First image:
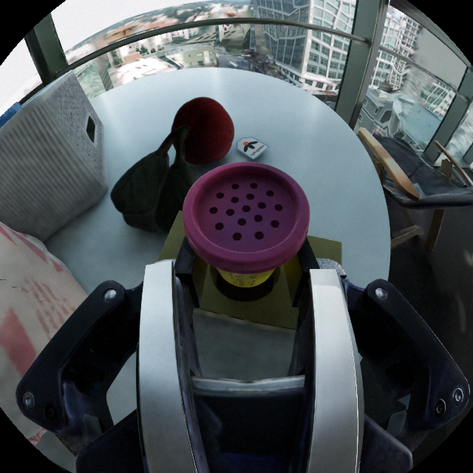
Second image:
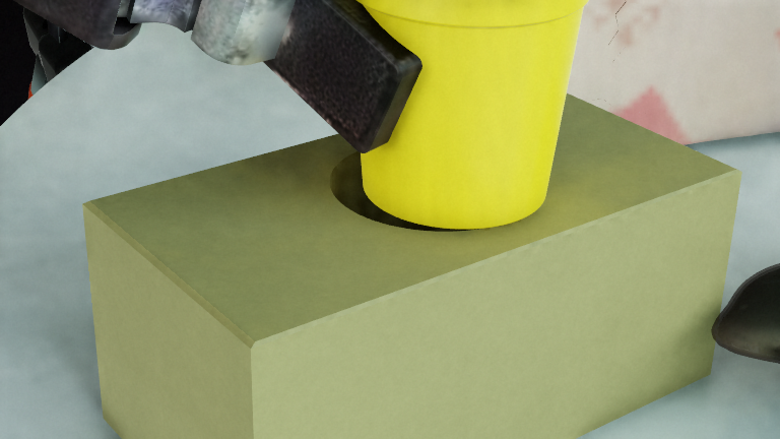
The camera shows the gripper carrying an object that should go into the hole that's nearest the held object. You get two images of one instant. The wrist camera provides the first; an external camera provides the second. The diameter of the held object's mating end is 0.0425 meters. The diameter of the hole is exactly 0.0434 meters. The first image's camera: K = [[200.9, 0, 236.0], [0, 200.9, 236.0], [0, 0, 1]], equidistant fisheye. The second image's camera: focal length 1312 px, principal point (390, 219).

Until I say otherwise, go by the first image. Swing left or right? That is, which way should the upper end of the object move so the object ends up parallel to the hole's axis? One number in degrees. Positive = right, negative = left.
0
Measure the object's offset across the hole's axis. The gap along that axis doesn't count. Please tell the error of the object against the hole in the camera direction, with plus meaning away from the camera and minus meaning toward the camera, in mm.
+5 mm
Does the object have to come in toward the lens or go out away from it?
in
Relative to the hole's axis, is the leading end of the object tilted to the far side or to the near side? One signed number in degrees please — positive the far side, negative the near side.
-1
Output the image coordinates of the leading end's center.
(245, 258)
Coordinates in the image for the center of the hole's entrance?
(245, 266)
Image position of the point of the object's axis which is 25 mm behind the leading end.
(246, 239)
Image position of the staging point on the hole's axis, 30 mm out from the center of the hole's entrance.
(245, 245)
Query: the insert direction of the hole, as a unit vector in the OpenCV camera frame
[0.03, 0.48, 0.88]
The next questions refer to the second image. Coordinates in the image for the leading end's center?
(454, 187)
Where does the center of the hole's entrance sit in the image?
(436, 181)
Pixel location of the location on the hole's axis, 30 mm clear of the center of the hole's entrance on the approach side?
(442, 40)
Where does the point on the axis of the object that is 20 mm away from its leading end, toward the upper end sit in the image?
(459, 94)
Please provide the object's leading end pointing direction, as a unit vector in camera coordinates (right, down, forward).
[-0.03, 0.89, 0.46]
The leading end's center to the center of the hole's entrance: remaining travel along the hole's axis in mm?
1 mm
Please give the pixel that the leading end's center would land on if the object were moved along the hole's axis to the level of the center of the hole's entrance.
(454, 189)
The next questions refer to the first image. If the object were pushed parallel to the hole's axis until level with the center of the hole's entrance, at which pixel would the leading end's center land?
(245, 259)
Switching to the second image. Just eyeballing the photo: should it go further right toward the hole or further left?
It should go further left.
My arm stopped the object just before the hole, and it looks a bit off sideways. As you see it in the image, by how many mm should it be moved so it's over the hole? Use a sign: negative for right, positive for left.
+4 mm
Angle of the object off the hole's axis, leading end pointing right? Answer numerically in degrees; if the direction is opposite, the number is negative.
-1
